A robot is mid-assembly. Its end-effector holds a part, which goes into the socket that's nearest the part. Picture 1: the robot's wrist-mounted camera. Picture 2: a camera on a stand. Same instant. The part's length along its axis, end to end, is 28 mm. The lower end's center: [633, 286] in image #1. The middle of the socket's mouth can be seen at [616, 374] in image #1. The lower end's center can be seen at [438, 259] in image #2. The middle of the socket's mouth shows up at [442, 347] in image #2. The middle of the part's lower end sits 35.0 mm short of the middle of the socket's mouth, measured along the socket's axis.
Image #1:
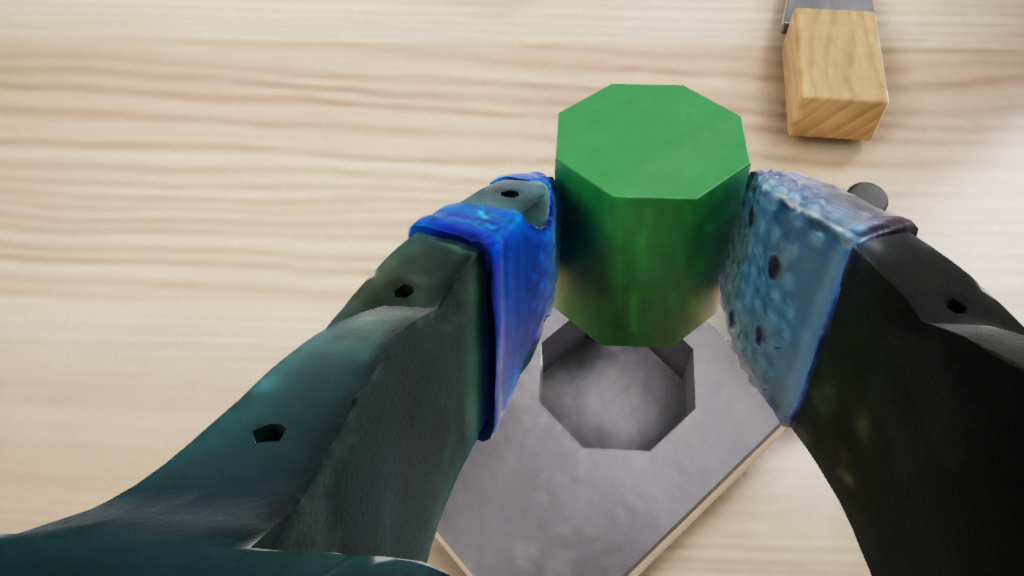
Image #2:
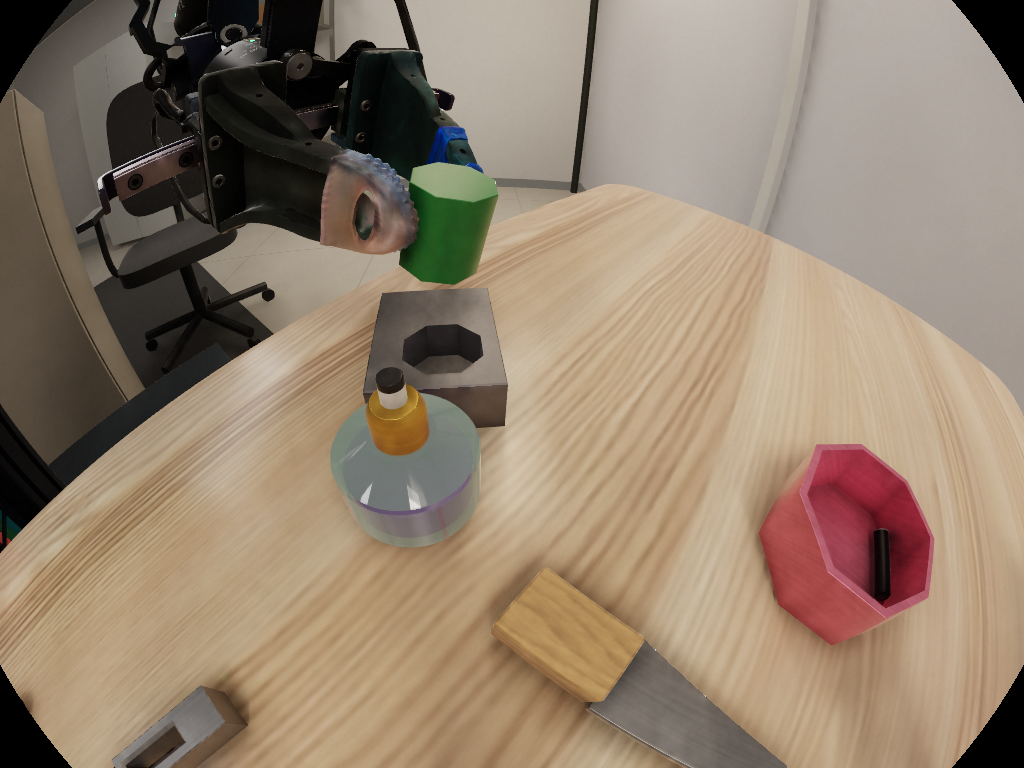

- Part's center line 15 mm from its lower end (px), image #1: [641, 212]
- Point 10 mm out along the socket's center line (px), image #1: [620, 353]
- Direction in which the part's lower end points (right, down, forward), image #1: [0.03, 0.68, 0.73]
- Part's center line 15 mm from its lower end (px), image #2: [446, 219]
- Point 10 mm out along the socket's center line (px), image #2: [441, 324]
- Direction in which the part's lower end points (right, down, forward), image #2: [-0.27, 0.59, 0.76]
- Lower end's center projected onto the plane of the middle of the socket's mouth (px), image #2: [442, 347]
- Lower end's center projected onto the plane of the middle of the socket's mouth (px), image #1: [617, 374]
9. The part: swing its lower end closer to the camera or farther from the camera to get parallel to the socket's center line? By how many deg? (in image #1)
15° farther
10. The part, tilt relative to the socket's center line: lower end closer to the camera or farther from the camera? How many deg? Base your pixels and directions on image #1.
15° closer
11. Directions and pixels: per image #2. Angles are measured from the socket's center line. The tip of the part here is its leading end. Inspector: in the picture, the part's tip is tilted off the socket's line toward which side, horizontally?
Left
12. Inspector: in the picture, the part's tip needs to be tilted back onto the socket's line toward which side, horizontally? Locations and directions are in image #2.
Right
